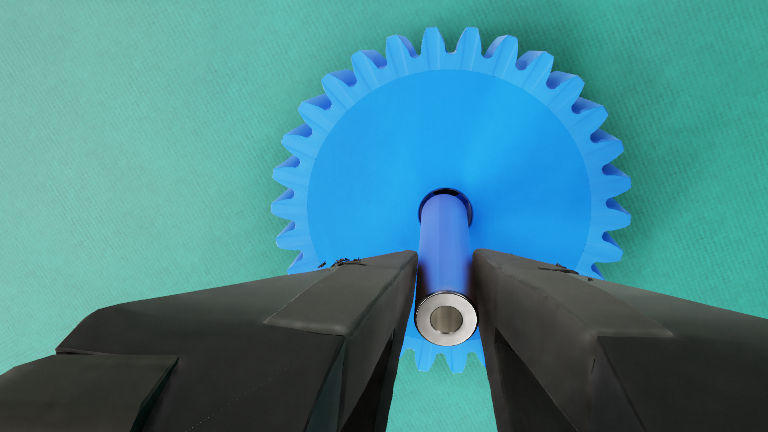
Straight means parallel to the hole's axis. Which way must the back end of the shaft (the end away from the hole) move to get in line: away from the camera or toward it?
Toward it
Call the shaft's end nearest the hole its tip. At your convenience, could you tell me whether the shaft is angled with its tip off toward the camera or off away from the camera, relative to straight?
Toward
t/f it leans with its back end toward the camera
false
